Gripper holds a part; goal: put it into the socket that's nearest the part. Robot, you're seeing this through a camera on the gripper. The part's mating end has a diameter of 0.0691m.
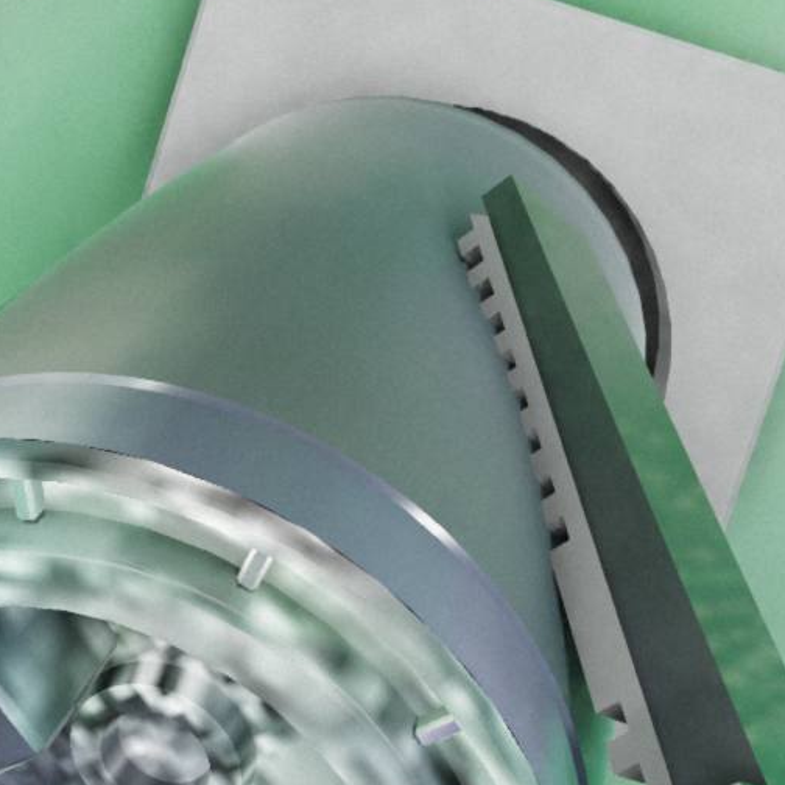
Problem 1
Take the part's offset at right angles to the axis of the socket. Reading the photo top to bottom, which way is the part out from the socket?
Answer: Toward the top
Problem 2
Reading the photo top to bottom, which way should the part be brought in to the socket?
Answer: Toward the bottom
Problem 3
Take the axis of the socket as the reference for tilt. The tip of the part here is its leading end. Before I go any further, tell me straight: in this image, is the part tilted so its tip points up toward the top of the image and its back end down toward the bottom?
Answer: Yes
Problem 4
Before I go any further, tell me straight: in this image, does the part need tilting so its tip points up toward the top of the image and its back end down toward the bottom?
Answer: No
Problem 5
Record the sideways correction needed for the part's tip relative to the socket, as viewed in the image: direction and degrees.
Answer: Left, 8°
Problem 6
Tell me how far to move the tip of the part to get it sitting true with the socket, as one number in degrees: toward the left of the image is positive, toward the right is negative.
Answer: 8°
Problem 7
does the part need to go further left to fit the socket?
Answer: no
